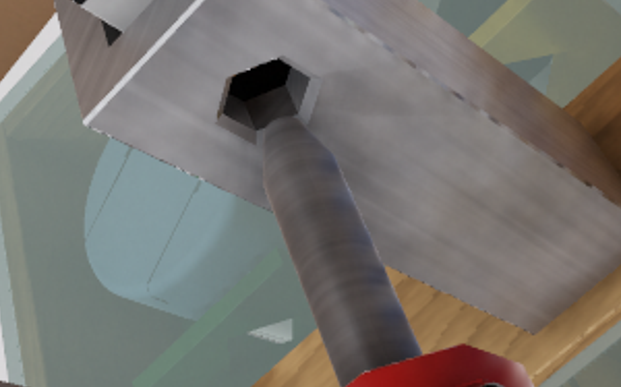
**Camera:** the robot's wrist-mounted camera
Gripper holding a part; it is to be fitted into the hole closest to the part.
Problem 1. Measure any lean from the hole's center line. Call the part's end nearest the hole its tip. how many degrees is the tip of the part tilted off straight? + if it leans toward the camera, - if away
+5°
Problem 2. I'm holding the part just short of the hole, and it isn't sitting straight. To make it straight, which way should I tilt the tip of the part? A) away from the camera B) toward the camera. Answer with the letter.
A
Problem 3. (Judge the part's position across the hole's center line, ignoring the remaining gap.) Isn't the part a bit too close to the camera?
Yes
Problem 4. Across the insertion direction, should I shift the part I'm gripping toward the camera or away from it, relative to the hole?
I should shift it away from the camera.
